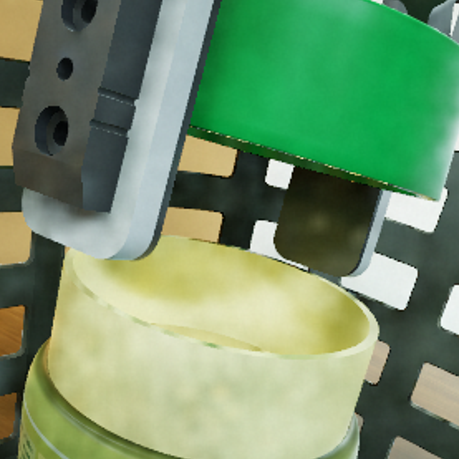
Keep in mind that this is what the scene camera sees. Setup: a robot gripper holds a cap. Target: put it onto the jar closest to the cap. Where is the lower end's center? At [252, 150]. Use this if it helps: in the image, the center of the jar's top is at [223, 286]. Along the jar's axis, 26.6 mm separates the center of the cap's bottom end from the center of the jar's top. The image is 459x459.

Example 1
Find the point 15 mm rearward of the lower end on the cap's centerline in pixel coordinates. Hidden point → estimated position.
[275, 67]
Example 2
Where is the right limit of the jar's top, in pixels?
[379, 323]
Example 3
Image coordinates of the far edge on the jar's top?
[232, 245]
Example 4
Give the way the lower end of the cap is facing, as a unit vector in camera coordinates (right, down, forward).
[-0.27, 0.95, 0.17]
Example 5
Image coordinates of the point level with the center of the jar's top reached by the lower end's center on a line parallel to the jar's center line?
[219, 285]
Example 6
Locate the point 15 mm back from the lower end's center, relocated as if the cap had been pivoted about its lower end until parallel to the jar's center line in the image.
[272, 66]
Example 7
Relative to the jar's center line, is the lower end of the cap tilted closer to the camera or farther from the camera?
closer
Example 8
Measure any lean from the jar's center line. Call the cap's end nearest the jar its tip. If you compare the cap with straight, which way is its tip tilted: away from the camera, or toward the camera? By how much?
Toward the camera, 9 degrees
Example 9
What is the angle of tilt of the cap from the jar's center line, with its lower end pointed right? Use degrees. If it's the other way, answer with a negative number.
-2
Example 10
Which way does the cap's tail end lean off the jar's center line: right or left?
right
